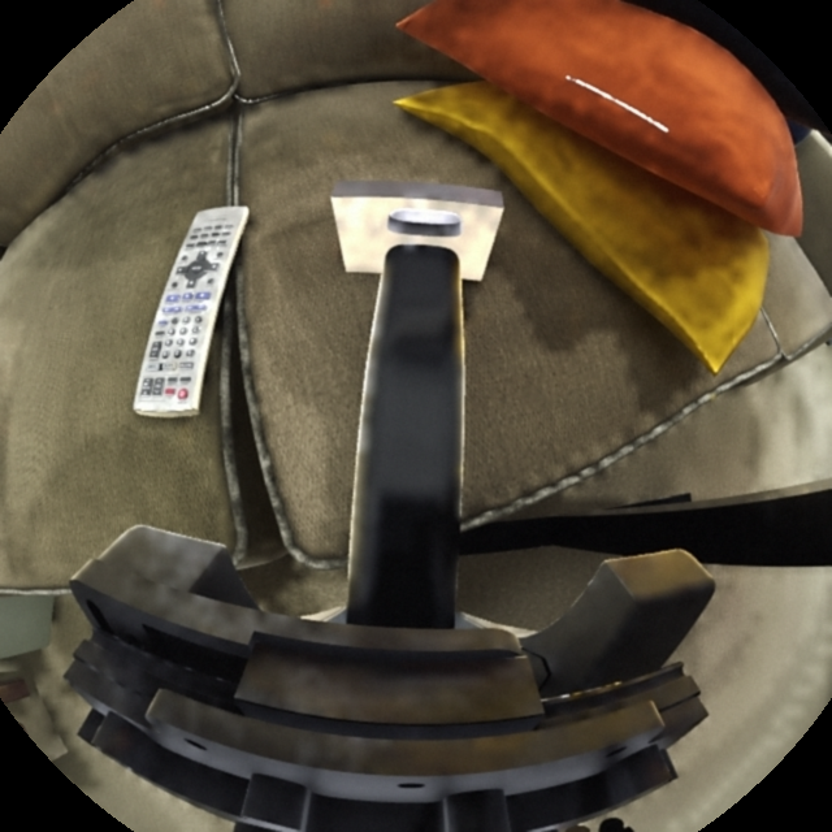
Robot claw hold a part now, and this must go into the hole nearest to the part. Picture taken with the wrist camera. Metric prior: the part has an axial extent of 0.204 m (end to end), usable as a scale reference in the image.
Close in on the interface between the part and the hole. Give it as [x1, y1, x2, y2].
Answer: [270, 170, 660, 560]
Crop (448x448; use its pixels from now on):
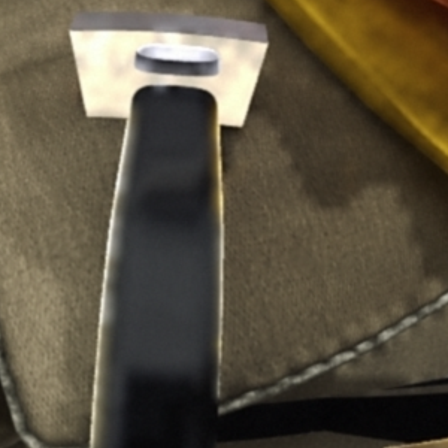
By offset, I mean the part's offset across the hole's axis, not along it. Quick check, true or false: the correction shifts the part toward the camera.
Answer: True
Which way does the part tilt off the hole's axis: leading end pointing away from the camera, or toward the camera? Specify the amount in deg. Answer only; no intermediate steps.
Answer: Toward, 1 deg
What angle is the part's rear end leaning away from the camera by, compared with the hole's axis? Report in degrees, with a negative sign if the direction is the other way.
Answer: 1
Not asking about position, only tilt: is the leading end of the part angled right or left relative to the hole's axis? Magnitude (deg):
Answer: 0 deg
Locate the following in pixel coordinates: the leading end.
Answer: (175,94)
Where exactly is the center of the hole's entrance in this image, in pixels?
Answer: (177,61)
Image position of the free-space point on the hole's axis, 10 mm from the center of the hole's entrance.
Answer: (176,74)
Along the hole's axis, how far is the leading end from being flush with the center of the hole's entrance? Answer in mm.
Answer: 17.3 mm
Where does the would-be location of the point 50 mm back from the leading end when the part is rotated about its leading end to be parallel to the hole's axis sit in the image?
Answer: (169,178)
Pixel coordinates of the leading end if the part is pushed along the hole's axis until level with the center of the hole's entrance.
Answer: (176,71)
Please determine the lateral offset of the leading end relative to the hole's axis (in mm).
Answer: 7.4 mm
